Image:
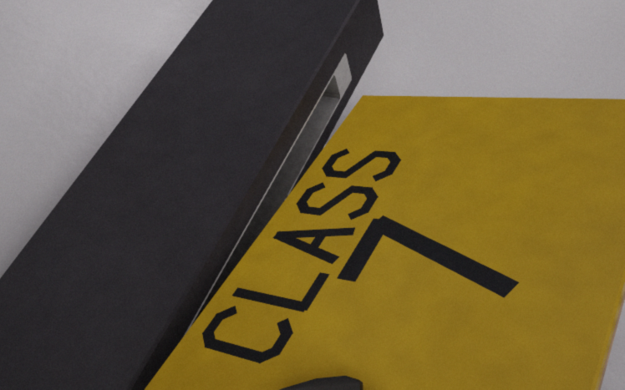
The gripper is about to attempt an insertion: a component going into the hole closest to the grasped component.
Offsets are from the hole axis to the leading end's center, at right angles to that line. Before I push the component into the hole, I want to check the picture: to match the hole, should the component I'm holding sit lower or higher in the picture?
lower
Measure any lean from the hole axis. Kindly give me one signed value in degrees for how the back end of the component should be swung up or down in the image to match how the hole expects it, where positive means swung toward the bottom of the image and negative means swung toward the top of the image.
+4°
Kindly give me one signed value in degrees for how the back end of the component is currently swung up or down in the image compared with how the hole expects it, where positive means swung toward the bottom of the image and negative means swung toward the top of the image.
-4°
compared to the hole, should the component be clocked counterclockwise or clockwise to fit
counterclockwise
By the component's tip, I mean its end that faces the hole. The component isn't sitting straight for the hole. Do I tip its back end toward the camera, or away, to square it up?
Away
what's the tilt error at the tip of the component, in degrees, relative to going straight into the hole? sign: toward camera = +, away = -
-9°
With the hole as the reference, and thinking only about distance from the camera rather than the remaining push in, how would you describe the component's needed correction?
Further from the camera
